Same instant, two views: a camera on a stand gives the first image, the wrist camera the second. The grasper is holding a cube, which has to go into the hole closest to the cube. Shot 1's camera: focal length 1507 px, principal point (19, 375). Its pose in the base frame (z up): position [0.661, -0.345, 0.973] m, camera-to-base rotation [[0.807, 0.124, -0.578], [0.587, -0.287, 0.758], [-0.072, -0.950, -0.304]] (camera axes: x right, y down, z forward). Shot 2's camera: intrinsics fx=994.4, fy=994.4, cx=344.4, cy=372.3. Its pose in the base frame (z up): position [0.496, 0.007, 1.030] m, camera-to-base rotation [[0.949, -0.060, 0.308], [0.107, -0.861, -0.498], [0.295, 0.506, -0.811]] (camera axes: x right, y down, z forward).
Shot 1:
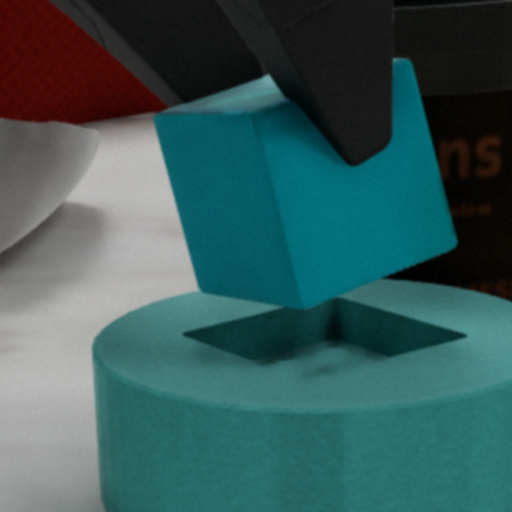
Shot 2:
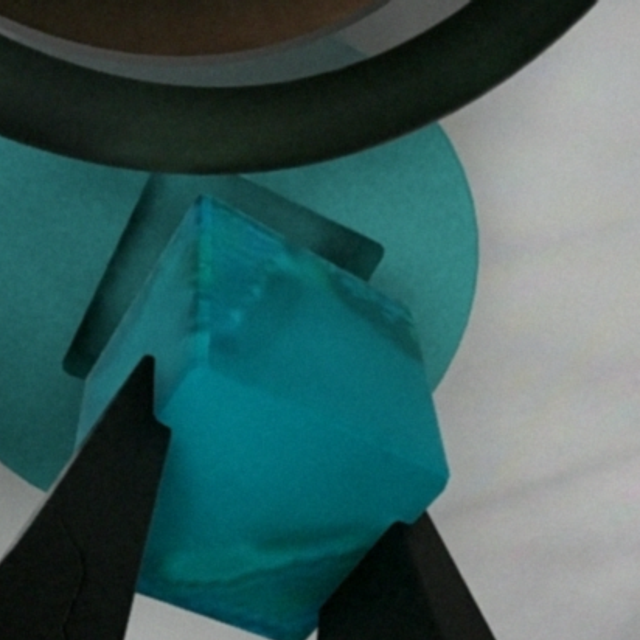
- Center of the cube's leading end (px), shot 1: (323, 271)
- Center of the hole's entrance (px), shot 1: (319, 334)
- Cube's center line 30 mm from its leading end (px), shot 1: (292, 129)
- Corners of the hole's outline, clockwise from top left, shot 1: (175, 332), (334, 295), (472, 336), (301, 380)
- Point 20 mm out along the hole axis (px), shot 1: (318, 239)
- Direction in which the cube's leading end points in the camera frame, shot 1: [0.26, 0.93, 0.27]
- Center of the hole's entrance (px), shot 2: (223, 306)
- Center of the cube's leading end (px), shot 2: (245, 342)
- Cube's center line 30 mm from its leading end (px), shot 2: (253, 467)
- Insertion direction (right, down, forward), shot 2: [-0.30, -0.51, 0.81]
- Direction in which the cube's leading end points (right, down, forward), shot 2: [-0.12, -0.59, 0.80]
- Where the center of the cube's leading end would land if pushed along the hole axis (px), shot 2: (228, 304)
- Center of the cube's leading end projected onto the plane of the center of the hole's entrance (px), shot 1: (323, 334)
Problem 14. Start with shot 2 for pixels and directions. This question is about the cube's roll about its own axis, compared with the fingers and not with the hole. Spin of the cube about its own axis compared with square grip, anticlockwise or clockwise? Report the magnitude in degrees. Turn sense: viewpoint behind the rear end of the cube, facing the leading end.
Clockwise, 2 deg
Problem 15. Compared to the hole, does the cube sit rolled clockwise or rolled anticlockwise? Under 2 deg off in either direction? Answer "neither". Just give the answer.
Clockwise
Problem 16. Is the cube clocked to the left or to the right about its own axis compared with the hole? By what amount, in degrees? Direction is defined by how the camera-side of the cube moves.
Right, 3 deg
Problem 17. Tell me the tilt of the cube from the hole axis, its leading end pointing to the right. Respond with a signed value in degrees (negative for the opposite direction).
11
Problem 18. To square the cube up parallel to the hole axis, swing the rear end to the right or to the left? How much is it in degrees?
Right, 11 deg
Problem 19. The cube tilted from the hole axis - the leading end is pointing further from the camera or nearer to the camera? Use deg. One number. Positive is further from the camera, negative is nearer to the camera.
-1
